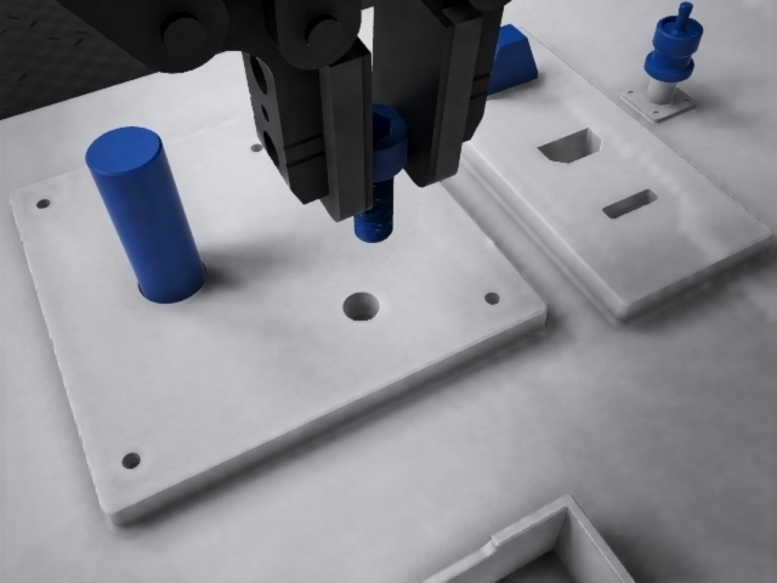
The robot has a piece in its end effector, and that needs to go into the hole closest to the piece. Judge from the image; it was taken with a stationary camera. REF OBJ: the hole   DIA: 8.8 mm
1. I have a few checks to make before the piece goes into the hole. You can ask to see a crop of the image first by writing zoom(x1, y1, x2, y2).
zoom(230, 90, 590, 450)
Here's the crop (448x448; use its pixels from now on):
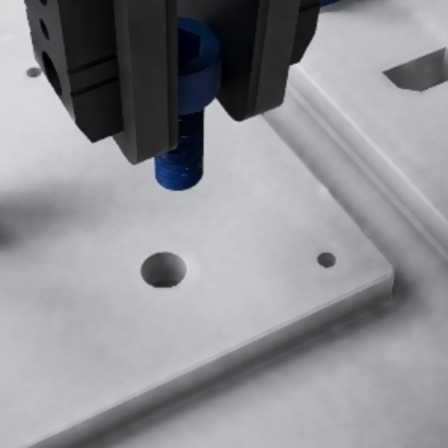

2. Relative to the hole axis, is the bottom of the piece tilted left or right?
left
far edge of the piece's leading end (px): (177, 154)
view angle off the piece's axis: 41 deg

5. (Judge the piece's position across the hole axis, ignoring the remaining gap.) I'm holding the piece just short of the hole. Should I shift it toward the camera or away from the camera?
I should shift it away from the camera.

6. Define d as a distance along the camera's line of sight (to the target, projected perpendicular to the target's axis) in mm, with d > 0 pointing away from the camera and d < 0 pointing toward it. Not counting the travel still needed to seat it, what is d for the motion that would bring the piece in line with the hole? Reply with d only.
4

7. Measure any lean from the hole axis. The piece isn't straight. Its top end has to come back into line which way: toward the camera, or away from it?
away
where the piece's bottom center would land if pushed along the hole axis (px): (185, 281)
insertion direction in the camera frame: [0.03, 0.64, 0.77]
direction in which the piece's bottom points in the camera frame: [-0.01, 0.59, 0.81]
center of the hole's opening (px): (163, 269)
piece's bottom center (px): (178, 172)
